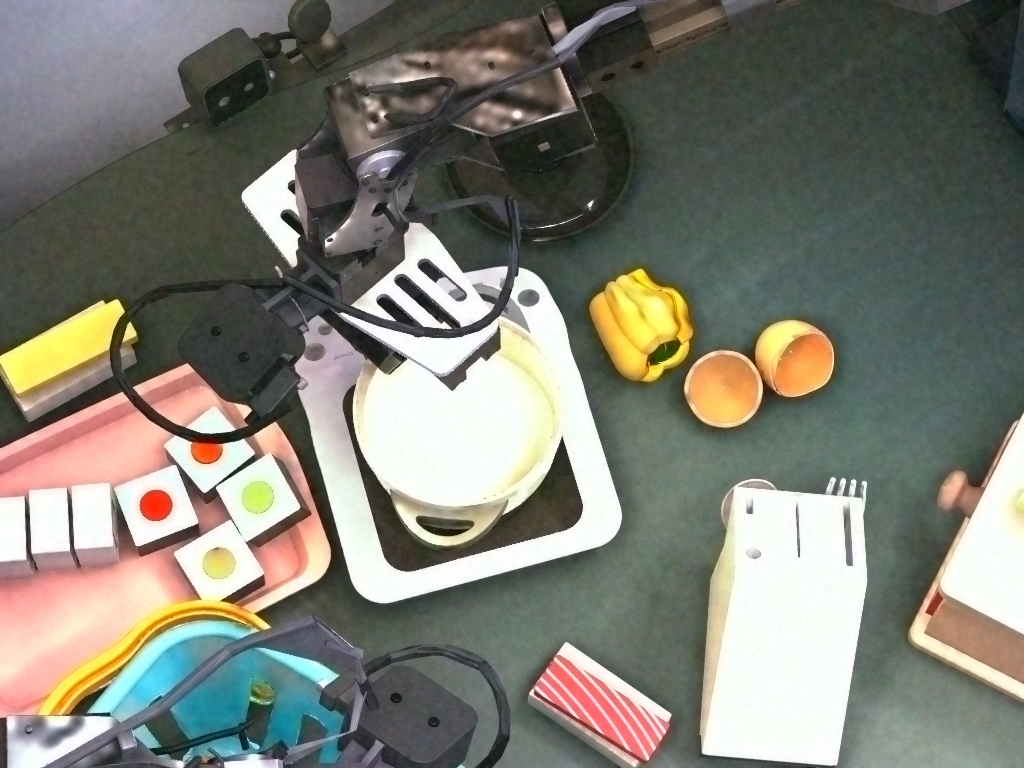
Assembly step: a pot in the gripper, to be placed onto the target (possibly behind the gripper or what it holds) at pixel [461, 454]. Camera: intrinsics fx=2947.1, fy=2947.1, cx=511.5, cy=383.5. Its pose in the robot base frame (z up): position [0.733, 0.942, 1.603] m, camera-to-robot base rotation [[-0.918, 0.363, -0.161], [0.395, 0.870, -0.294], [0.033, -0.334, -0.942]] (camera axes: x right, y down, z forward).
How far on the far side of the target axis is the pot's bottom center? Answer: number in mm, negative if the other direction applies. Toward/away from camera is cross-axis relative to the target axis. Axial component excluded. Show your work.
Bottom at [462, 443], target at [461, 454]
Gap along the axis ≈ 15.6 mm
Pushed straight on, it lands at [462, 452]
Its miss has a component of 2.2 px further from the camera
Scale that way ≈ 1.71 px/mm
Offset = 2.2 / 1.71 = 1.3 mm
So: 1.3
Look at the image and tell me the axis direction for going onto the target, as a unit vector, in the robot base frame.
[0.00, 0.00, -1.00]
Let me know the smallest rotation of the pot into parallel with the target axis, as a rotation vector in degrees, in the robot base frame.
[-4, -2, 0]
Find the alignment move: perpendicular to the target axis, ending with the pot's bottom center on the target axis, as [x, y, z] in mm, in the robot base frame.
[0.8, 1.0, 0.0]
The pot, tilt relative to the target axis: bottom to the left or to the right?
Right
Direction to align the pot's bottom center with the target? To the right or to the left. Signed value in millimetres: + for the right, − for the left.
-0.3
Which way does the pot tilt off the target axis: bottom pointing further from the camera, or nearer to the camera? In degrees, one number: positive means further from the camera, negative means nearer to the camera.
-2
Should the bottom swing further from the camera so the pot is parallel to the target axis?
Yes
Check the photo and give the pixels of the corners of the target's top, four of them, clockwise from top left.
[292, 372], [559, 303], [633, 537], [359, 611]
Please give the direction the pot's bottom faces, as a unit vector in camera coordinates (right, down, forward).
[0.02, 0.37, 0.93]
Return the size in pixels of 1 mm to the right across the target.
1.8
